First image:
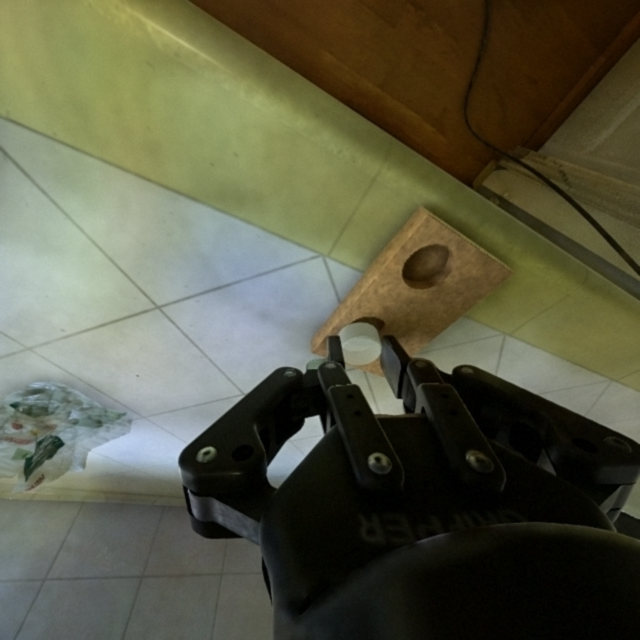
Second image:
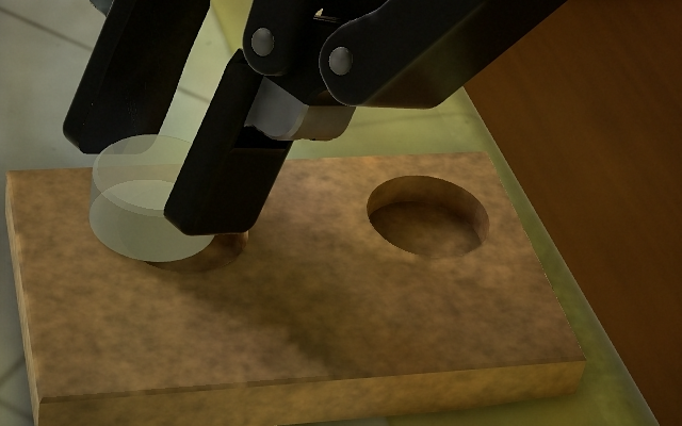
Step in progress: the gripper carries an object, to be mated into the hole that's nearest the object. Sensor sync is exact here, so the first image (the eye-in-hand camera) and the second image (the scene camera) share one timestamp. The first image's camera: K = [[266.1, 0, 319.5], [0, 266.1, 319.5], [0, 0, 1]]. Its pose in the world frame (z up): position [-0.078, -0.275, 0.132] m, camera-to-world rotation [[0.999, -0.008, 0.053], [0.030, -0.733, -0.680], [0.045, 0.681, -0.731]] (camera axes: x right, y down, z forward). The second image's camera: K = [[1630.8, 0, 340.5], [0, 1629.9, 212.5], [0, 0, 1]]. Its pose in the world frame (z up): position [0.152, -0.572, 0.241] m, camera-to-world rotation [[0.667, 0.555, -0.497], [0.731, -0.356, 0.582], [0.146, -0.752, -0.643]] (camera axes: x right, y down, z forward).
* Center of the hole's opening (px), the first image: (366, 332)
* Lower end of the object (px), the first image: (357, 337)
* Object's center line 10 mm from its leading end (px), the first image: (359, 349)
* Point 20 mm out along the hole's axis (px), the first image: (371, 356)
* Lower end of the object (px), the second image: (153, 219)
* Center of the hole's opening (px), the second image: (183, 227)
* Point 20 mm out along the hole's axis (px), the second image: (191, 154)
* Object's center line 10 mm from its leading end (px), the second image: (157, 182)
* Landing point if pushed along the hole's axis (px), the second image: (153, 221)
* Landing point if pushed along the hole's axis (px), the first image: (357, 336)

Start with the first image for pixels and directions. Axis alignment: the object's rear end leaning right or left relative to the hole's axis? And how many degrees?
0°

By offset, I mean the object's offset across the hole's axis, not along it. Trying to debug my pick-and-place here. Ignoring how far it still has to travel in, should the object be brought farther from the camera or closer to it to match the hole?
Closer

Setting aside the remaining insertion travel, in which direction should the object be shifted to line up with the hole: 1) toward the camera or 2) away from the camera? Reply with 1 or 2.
1

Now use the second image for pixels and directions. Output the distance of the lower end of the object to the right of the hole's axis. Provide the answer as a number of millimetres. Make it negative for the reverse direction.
-6.4

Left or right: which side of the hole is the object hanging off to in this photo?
left

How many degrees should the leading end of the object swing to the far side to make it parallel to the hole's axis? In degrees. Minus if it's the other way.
1

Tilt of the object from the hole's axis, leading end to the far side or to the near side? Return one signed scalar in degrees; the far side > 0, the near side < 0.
-1
